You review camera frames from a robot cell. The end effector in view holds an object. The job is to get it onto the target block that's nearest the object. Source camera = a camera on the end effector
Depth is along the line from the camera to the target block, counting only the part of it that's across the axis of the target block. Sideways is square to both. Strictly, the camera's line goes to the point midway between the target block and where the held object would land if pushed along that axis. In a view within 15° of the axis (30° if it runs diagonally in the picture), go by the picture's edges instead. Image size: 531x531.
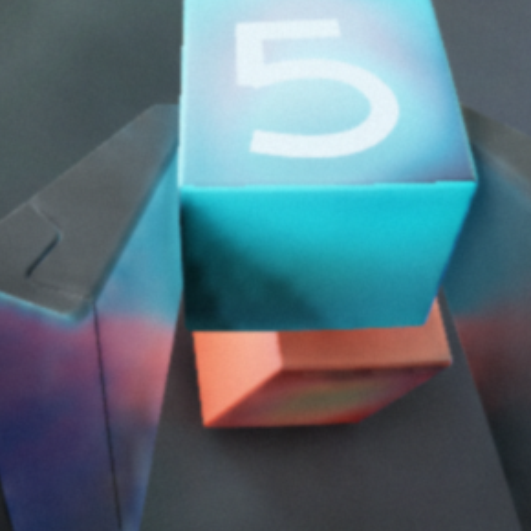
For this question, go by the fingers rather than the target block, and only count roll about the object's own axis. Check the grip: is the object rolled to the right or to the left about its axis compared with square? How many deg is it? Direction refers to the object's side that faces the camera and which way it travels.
0.2° left

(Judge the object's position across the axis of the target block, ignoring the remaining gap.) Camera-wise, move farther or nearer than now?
Farther

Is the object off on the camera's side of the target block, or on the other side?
the camera's side

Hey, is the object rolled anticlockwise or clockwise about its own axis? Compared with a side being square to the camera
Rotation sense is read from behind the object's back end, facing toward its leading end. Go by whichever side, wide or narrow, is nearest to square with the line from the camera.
Anticlockwise

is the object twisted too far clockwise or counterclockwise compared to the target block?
clockwise

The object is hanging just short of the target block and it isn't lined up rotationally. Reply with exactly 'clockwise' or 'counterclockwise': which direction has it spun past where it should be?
clockwise

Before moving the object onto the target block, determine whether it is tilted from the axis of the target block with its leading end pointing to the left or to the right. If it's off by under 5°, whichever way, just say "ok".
Right

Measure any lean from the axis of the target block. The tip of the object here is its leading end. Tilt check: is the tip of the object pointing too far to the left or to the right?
right

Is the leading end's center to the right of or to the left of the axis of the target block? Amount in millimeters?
9.7 mm left

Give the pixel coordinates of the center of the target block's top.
[354, 276]

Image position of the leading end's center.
[300, 234]

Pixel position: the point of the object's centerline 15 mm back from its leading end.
[309, 163]

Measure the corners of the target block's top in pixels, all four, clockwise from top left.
[250, 184], [413, 198], [456, 364], [279, 369]

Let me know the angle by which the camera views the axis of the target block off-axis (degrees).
40.4

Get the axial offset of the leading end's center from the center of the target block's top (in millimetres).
12.7

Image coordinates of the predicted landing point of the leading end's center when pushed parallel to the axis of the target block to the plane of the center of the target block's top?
[261, 275]
